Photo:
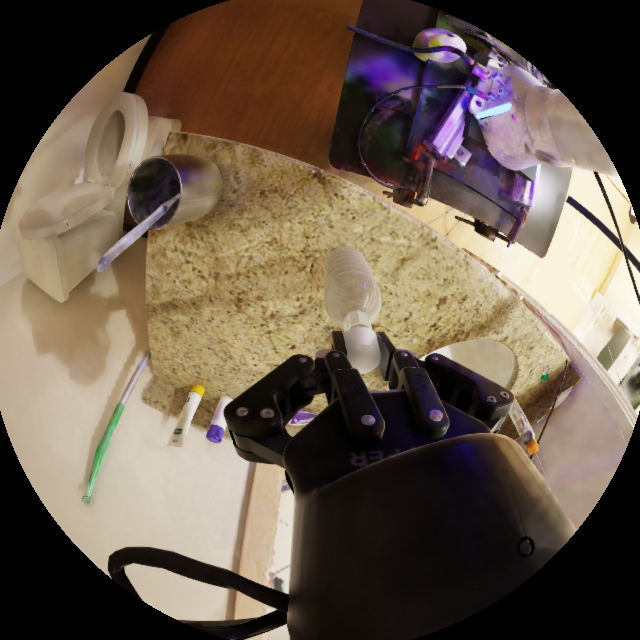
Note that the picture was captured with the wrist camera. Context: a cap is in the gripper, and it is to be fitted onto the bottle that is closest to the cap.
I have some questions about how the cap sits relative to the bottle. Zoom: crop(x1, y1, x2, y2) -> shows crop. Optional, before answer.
crop(300, 280, 400, 380)
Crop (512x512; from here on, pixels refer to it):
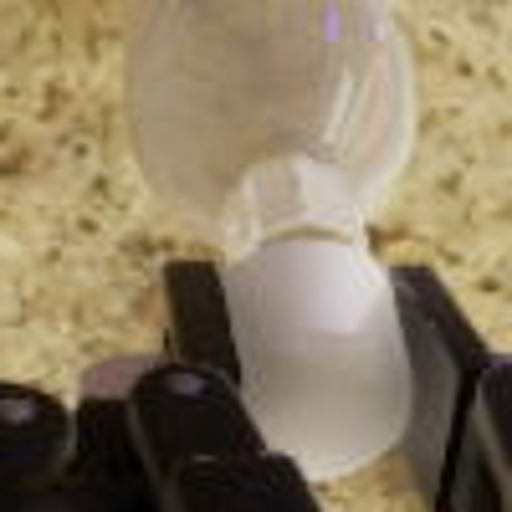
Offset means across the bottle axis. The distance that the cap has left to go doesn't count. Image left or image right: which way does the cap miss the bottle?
Image left
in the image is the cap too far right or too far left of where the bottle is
too far left
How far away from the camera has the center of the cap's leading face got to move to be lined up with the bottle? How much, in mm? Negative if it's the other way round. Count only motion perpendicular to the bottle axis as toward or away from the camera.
+4.6
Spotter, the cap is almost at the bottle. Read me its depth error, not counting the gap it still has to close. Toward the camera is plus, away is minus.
+4.6 mm
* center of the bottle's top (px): (303, 276)
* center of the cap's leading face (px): (297, 311)
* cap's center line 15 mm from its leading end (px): (311, 388)
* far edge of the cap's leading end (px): (309, 374)
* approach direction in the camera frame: [0.03, -0.55, 0.83]
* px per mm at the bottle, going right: 6.3
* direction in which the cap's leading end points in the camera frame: [-0.01, -0.64, 0.76]
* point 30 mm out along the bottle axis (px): (326, 406)
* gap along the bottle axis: 13.9 mm
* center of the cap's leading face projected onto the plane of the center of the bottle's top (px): (288, 255)
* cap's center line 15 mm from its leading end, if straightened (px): (309, 379)
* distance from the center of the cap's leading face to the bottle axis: 4.9 mm
